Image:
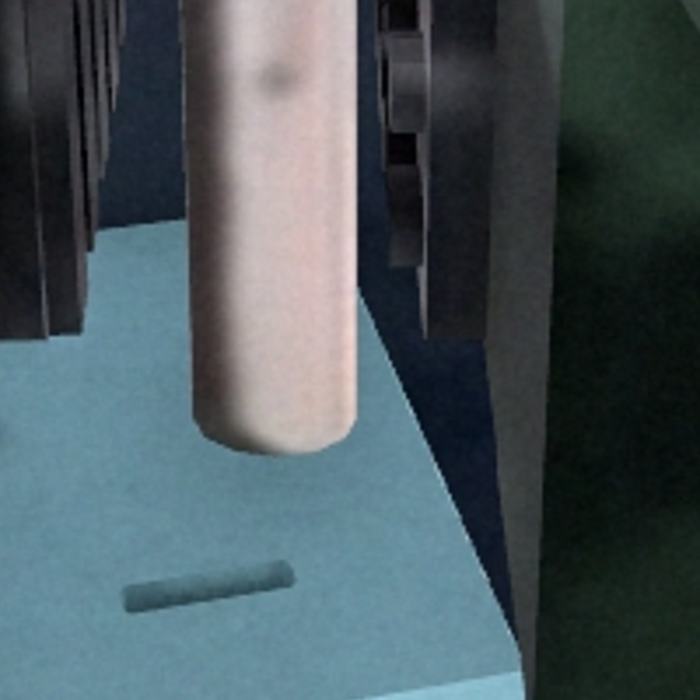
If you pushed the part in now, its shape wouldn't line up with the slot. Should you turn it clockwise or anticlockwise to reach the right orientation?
Turn it anticlockwise.
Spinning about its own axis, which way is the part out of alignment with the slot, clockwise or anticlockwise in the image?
It's out clockwise.
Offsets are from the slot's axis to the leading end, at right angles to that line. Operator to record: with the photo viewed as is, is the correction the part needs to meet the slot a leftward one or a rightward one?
Leftward
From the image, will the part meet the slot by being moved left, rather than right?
Yes
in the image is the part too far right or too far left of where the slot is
too far right
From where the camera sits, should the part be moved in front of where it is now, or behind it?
behind
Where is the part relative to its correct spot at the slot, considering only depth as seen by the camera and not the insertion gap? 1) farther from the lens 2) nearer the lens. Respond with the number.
2
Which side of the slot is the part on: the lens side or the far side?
the lens side
